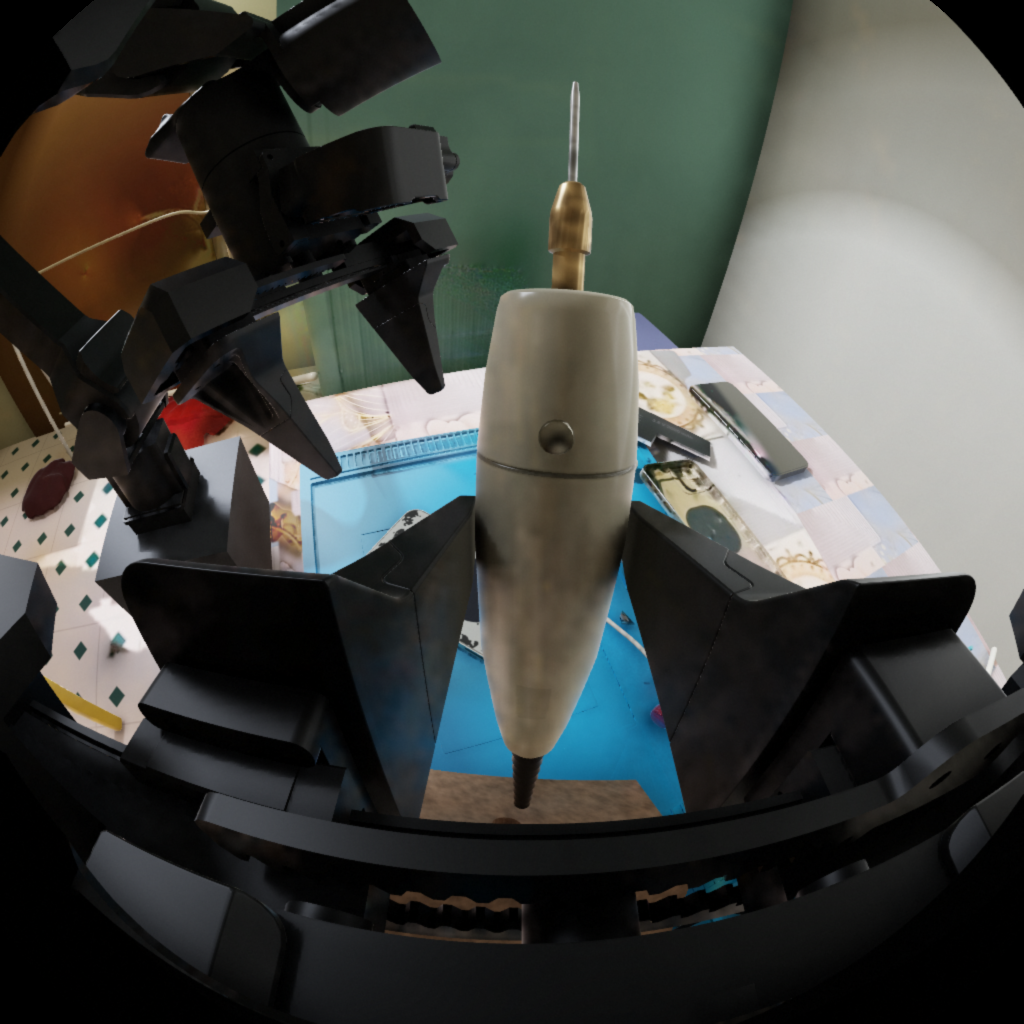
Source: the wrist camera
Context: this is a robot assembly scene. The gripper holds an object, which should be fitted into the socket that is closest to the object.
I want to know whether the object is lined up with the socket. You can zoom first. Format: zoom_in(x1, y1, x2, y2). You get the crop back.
zoom_in(400, 700, 570, 870)
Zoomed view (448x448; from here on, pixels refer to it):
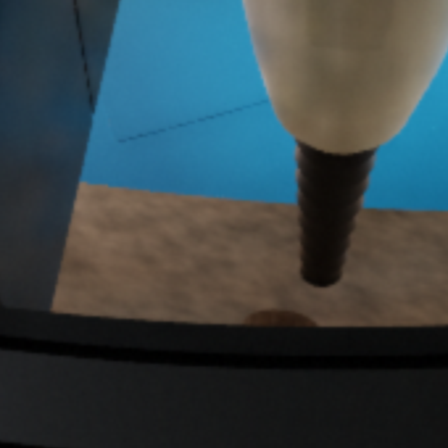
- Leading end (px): (321, 269)
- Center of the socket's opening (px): (281, 330)
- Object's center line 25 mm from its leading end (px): (333, 173)
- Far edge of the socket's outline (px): (284, 310)
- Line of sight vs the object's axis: 32°
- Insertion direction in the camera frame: [-0.12, 0.99, -0.10]
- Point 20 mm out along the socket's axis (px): (298, 215)
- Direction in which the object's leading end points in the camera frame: [-0.05, 0.93, 0.37]
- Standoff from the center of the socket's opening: 0.71 cm
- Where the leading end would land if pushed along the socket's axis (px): (315, 308)
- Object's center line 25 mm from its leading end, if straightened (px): (343, 122)

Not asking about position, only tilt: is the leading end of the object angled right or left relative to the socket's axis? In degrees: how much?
Right, 1°

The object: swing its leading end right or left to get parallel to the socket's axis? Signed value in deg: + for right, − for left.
-1

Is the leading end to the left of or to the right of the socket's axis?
Right

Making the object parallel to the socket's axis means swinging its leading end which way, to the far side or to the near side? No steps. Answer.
Near side

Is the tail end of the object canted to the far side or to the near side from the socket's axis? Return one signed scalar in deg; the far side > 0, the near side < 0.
-27

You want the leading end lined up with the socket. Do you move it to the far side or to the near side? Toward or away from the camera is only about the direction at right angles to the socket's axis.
Near side

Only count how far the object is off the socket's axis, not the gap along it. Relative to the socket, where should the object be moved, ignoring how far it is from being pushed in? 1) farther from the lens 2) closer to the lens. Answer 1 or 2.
2
